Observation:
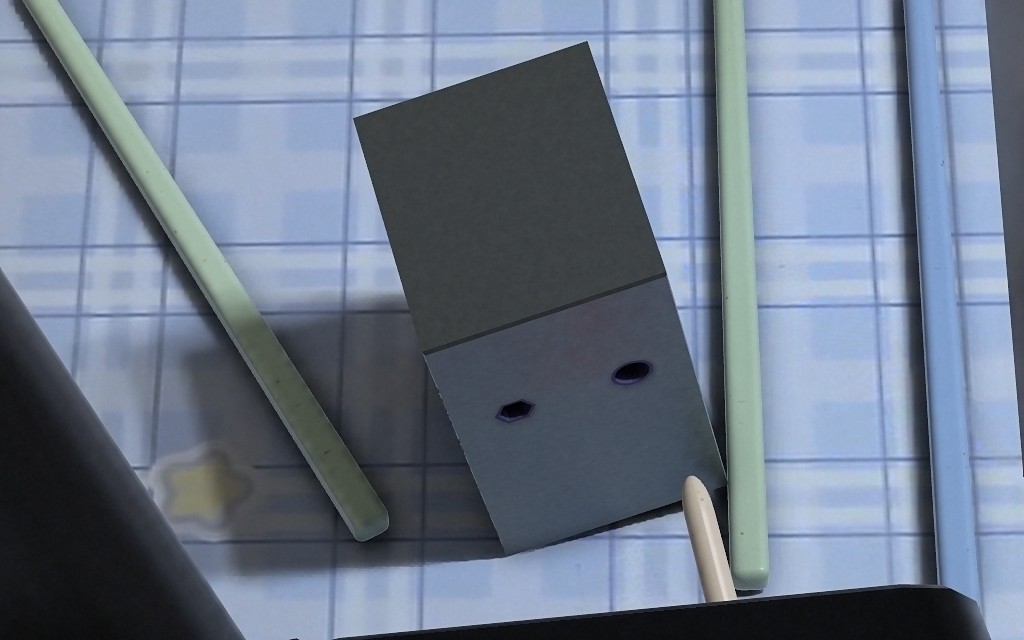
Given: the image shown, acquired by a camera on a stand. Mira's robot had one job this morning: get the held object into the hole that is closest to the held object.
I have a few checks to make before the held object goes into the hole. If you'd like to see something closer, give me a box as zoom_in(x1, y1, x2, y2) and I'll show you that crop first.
zoom_in(500, 290, 820, 610)
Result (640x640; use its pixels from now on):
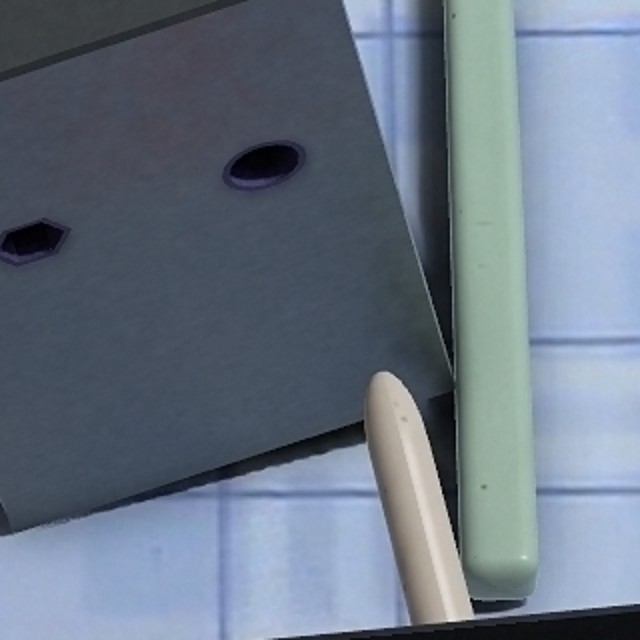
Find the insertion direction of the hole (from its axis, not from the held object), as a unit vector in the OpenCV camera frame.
[-0.25, -0.81, 0.53]
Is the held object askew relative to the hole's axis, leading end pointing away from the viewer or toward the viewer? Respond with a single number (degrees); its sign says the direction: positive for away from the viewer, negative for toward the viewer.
-12
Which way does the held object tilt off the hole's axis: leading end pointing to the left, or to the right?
right
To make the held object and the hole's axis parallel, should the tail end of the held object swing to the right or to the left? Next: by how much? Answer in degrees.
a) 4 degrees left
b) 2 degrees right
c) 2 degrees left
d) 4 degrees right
d
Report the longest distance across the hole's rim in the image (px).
72
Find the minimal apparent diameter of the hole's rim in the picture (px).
37
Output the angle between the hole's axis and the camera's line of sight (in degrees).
59
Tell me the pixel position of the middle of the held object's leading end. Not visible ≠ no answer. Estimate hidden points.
[379, 371]
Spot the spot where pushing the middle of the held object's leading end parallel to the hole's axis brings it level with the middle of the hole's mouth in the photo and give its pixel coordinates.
[305, 150]
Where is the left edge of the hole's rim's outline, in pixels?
[229, 177]
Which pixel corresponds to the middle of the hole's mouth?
[264, 165]
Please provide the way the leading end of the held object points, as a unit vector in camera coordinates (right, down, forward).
[-0.22, -0.91, 0.35]
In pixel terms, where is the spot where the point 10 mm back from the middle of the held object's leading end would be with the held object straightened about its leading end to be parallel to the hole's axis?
[412, 468]
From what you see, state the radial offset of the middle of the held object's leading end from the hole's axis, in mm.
4
